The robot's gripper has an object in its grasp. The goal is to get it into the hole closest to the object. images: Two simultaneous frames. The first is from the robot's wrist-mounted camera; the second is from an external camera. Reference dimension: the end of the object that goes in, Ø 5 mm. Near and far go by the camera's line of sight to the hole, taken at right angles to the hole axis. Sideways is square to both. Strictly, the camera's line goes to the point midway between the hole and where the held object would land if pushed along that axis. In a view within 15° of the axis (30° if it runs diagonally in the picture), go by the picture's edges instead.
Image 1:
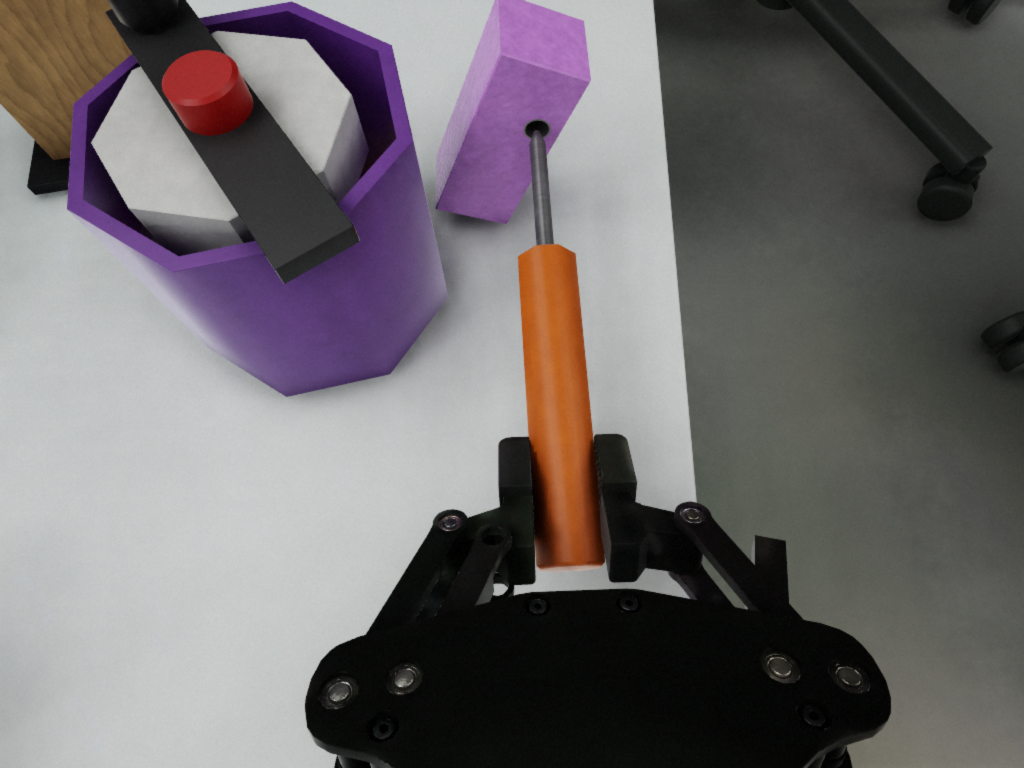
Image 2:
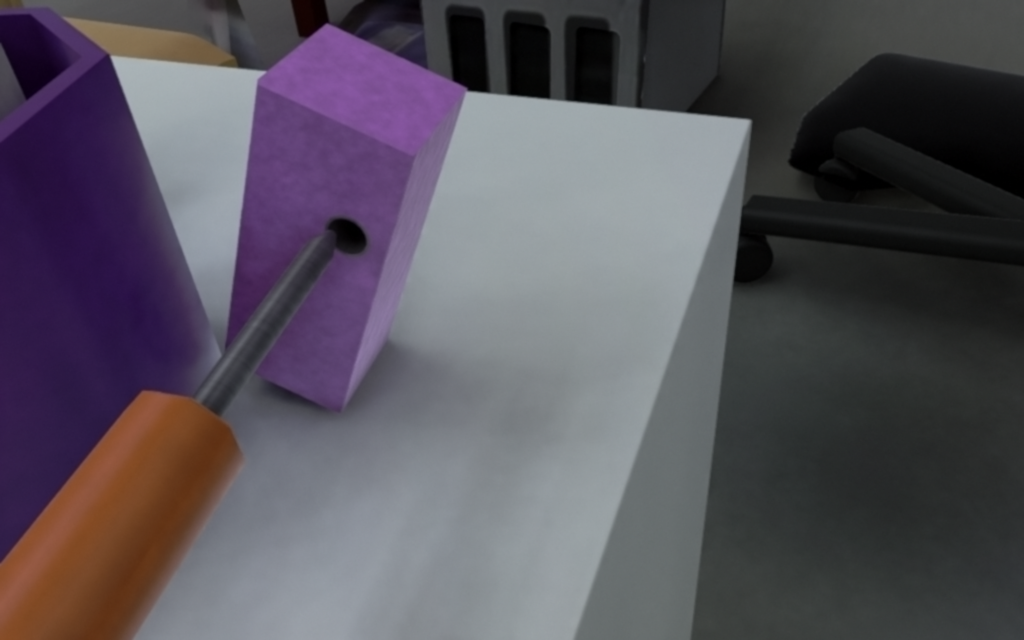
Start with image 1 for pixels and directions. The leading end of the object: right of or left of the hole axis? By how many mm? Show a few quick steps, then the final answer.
Leading end at (536, 131), hole at (537, 129)
Gap along the axis ≈ 3.7 mm
Pushed straight in, it lands at (535, 122)
Its miss has a component of 0.7 px left
Scale that way ≈ 3.21 px/mm
Offset = 0.7 / 3.21 = 0.2 mm
So: left, 0.2 mm
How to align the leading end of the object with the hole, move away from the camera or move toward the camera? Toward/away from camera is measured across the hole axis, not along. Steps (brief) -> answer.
Image 1: leading end at (536, 131), hole at (537, 129)
Image 2: leading end at (332, 233), hole at (347, 236)
Let g be the gap along the axis, d the offset away from image 1's camera, and s the offset to the right in image 1
s ≈ -0.2 mm
In image 1 it looks 0.4 mm out along the axis: 0.71 g + 0.71 d = 0.4
In image 2 it looks -2.3 mm across the axis (right is positive): 0.7 d + 0.72 s = -2.3
Solving: g = 3.6 mm, d = -3.1 mm
So: away
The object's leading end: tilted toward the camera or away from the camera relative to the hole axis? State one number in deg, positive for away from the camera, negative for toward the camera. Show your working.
If it were straight, the object would be seen about 45° from end-on
It's seen about 48° from end-on
Its tail end leans 48 - 45 = 3° away from the camera, so its leading end points toward the camera
So: -3
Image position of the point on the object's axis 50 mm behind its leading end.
(547, 273)
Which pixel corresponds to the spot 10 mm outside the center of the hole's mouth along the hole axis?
(538, 154)
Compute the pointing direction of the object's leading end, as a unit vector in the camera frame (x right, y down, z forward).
[-0.05, -0.94, 0.35]
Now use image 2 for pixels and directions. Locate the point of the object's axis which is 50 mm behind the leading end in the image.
(169, 459)
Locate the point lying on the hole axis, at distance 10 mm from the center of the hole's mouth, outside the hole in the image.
(321, 268)
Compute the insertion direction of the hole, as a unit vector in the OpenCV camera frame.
[0.29, -0.61, 0.74]
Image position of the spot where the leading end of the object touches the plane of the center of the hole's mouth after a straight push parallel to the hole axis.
(341, 221)
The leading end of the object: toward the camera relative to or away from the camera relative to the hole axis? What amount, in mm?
toward, 2.0 mm
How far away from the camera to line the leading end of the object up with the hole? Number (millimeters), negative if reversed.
2.0
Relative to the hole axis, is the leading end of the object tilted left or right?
left
